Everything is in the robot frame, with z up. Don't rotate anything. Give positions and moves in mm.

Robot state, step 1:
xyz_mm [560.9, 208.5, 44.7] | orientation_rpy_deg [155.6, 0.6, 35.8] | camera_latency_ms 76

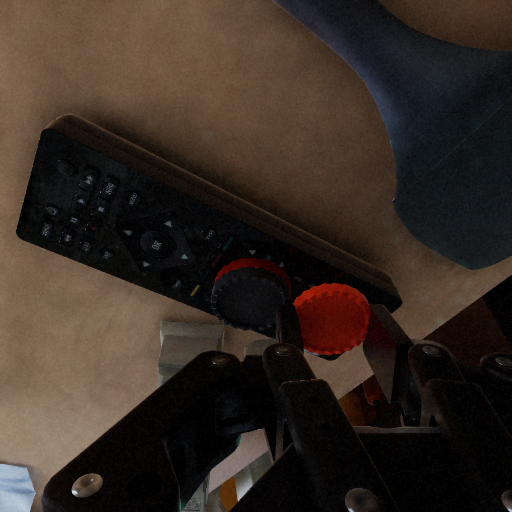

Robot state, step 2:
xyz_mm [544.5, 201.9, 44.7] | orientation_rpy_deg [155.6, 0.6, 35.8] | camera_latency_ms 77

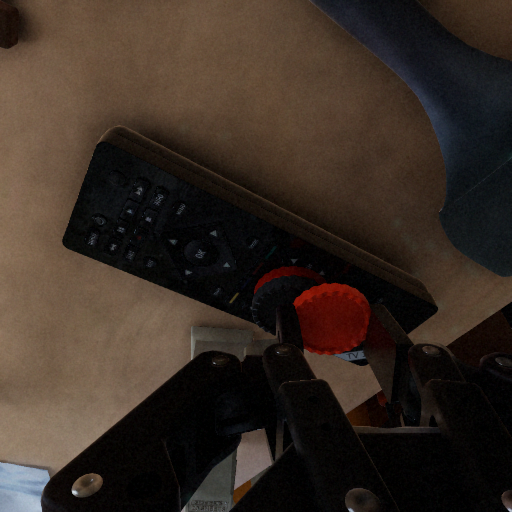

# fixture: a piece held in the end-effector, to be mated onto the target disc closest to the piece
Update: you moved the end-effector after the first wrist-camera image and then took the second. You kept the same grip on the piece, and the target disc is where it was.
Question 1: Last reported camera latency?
77 ms
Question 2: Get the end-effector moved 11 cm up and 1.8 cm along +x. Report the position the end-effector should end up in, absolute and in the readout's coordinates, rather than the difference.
[562.5, 201.9, 154.7]
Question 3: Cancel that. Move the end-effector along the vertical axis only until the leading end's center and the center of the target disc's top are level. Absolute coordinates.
[544.5, 201.9, 41.1]
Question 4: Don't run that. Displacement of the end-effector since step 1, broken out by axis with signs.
[-16.4, -6.6, 0.0]
